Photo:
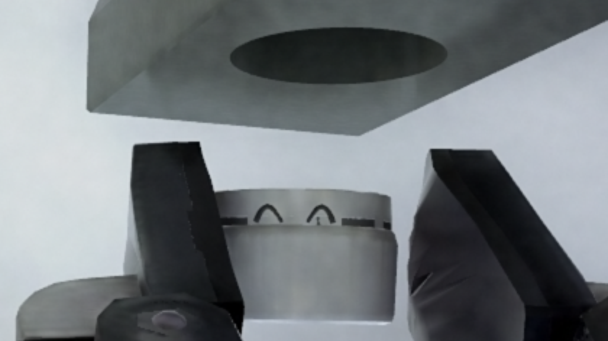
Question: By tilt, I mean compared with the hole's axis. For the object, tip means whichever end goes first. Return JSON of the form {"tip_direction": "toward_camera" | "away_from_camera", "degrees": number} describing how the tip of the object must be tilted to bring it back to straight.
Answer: {"tip_direction": "away_from_camera", "degrees": 6}
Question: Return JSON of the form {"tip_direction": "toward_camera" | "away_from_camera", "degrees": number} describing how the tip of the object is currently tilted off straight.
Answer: {"tip_direction": "toward_camera", "degrees": 6}
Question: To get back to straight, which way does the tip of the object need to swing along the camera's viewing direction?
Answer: Away from the camera
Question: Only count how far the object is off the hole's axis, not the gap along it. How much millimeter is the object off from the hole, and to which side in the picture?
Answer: 4.8 mm to the left
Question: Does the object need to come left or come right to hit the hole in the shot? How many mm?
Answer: Right, 4.8 mm
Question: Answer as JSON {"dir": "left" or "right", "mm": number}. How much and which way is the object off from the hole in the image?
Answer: {"dir": "left", "mm": 4.8}
